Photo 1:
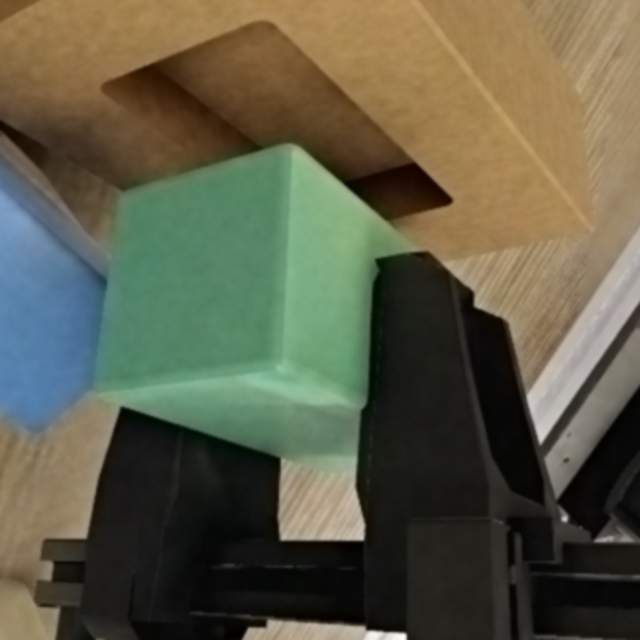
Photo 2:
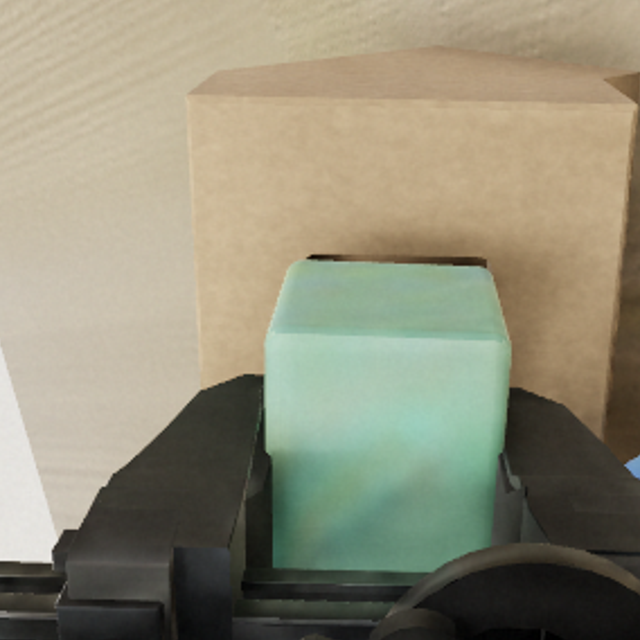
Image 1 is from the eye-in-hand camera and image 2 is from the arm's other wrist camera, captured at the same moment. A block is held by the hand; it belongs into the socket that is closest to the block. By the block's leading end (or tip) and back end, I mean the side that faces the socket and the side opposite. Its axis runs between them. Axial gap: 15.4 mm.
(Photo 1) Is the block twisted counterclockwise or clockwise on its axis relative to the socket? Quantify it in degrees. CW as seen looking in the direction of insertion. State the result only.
Clockwise, 1.0°
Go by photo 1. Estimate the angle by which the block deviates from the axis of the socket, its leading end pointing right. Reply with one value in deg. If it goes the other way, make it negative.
0.2
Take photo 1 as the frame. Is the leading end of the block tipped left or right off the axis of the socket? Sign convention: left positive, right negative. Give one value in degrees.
-0.2
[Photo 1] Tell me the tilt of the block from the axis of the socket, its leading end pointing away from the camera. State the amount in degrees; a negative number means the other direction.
0.2
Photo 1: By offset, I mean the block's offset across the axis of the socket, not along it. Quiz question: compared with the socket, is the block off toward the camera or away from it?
Away from it
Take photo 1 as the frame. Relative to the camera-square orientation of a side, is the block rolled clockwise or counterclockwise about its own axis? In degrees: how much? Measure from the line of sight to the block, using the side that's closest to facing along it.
Counterclockwise, 32.4°
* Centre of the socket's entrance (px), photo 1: [294, 151]
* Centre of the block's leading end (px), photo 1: [313, 245]
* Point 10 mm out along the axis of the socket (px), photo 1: [292, 206]
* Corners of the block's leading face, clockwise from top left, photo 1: [115, 188], [291, 131], [474, 291], [328, 317]
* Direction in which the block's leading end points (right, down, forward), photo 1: [0.05, -0.92, 0.39]
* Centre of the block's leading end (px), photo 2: [384, 445]
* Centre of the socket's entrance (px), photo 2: [394, 427]
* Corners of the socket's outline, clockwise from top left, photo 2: [301, 253], [494, 257], [476, 580], [305, 576]
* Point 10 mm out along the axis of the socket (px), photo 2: [393, 454]
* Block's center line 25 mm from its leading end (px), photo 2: [381, 531]
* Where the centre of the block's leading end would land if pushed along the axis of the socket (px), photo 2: [385, 404]
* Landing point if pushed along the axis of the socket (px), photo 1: [316, 159]
